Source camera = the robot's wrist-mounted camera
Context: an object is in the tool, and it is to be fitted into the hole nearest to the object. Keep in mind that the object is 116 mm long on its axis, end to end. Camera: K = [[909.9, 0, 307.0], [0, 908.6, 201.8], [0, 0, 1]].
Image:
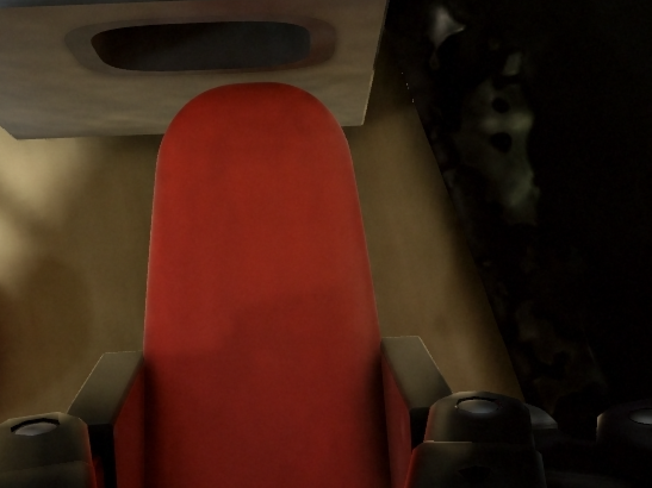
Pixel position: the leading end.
(251,93)
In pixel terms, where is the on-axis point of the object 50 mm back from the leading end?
(263,369)
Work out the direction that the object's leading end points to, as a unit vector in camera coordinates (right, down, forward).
[-0.06, -0.95, 0.31]
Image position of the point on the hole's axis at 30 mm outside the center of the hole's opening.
(207,213)
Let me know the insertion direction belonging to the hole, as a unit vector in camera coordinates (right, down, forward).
[-0.04, -0.98, 0.20]
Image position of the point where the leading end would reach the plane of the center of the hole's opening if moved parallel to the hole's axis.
(250,57)
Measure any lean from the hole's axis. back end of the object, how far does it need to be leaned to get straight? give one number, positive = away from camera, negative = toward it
+6°
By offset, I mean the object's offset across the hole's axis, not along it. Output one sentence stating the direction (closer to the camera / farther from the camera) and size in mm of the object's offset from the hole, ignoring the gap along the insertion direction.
The object is 5 mm farther from the camera.
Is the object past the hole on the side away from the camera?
Yes
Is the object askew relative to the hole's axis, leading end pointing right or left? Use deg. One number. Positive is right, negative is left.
0
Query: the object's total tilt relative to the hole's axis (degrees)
6°
